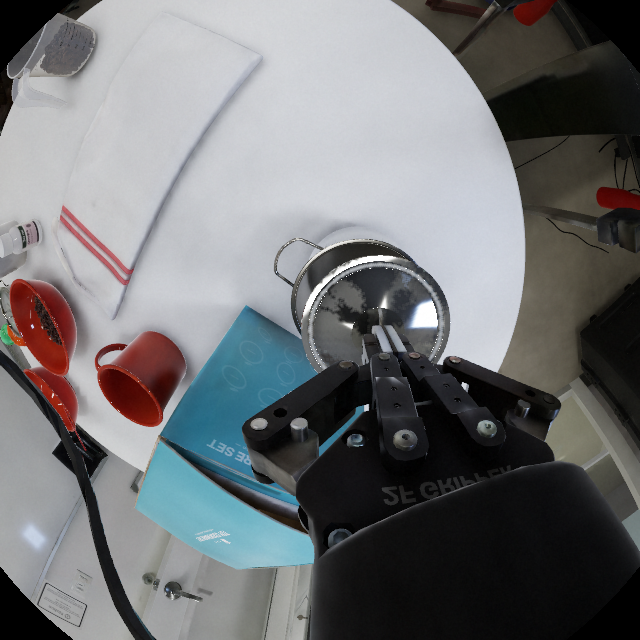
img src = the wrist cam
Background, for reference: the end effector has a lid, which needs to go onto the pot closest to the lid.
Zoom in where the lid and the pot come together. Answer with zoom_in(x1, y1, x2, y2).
zoom_in(260, 140, 580, 460)
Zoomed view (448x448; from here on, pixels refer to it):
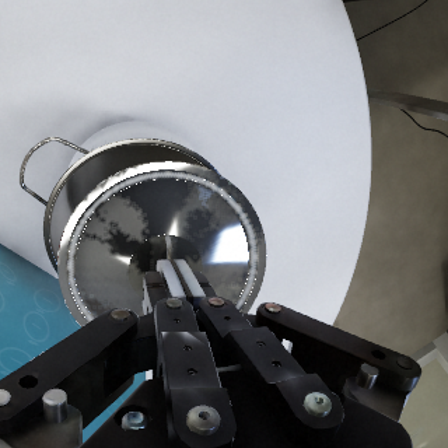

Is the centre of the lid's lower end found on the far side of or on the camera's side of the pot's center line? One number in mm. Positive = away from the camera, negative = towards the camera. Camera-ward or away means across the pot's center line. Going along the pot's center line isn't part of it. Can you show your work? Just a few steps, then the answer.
Leading end at [164, 267], pot at [141, 236]
Gap along the axis ≈ 13.1 mm
Pushed straight on, it lands at [161, 253]
Its miss has a component of 20.2 px away from the camera
Scale that way ≈ 1.8 px/mm
Offset = 20.2 / 1.8 = 11.2 mm
=> 11.2

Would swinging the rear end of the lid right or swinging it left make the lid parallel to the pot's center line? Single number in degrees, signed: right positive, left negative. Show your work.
Leading end at [164, 267]
10 mm back along its center line: [167, 275]
If it were straight, that would be at [166, 278]
The difference has a component of 1.1 px right
At about 2.23 px/mm, that's 1.1 / 2.23 = 0.5 mm
Its rear end leans asin(0.5 / 10) = 3° that way, so its leading end points left
=> -3

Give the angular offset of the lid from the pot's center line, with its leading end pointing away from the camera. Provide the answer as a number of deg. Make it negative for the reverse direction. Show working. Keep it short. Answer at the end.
Leading end at [164, 267]
10 mm back along its center line: [167, 275]
If it were straight, that would be at [166, 278]
The difference has a component of 2.9 px towards the camera
At about 1.88 px/mm, that's 2.9 / 1.88 = 1.5 mm
Its rear end leans asin(1.5 / 10) = 9° that way, so its leading end points away from the camera
=> 9

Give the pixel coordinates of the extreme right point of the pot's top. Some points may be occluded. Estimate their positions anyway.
[238, 220]

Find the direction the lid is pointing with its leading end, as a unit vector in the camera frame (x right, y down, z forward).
[0.06, -0.33, 0.94]

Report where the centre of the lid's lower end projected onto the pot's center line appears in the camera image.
[143, 249]
